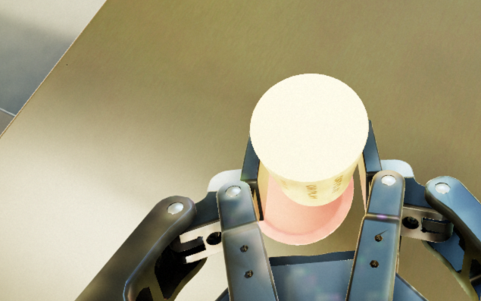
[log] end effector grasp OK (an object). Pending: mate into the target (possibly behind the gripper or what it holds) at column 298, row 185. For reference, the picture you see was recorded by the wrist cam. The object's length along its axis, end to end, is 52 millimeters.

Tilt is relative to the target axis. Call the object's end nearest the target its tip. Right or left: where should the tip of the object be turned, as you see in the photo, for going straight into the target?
right
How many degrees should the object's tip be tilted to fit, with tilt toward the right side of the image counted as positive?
4.0°
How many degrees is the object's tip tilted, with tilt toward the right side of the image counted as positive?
-4.0°
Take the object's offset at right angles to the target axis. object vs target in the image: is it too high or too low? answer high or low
high
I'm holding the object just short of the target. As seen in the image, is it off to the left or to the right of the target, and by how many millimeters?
To the right, 7.9 mm
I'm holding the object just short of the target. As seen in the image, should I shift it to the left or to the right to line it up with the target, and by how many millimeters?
To the left, 7.9 mm
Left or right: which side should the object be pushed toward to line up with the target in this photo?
left
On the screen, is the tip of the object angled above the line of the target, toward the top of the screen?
No
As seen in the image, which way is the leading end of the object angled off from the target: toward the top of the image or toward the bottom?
bottom
